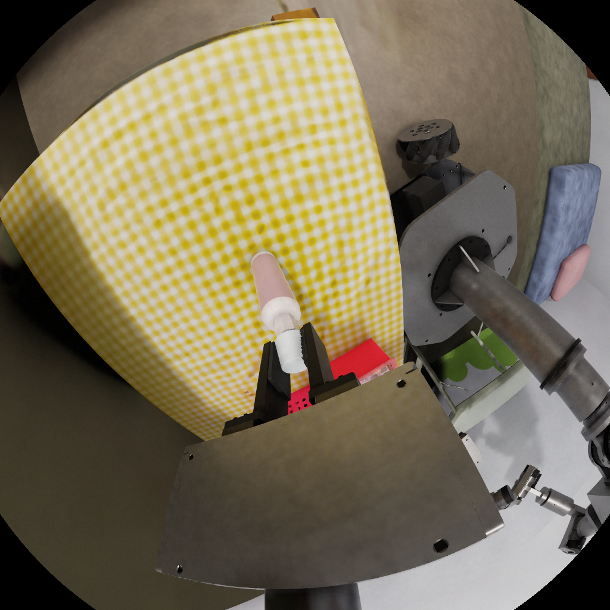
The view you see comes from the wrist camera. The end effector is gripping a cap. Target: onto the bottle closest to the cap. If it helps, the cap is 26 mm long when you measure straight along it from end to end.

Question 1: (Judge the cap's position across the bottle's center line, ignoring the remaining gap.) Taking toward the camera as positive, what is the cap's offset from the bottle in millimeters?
3 mm
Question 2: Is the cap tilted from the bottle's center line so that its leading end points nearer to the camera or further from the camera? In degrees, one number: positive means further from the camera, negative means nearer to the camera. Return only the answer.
-13
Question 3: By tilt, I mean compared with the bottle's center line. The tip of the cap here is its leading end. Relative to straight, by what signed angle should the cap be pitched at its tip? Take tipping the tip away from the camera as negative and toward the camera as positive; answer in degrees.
-13°
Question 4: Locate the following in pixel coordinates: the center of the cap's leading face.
(290, 338)
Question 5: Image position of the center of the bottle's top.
(289, 337)
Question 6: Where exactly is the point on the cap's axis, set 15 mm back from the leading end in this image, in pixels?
(294, 354)
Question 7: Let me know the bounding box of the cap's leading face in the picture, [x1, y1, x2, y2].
[274, 329, 305, 347]
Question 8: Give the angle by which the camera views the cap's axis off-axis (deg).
58°
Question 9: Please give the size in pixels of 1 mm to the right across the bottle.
1.2
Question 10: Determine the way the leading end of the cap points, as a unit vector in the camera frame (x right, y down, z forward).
[-0.27, -0.74, 0.62]
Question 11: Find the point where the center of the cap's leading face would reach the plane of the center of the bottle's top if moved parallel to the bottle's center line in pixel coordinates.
(288, 335)
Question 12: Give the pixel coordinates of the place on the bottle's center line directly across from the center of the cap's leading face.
(290, 340)
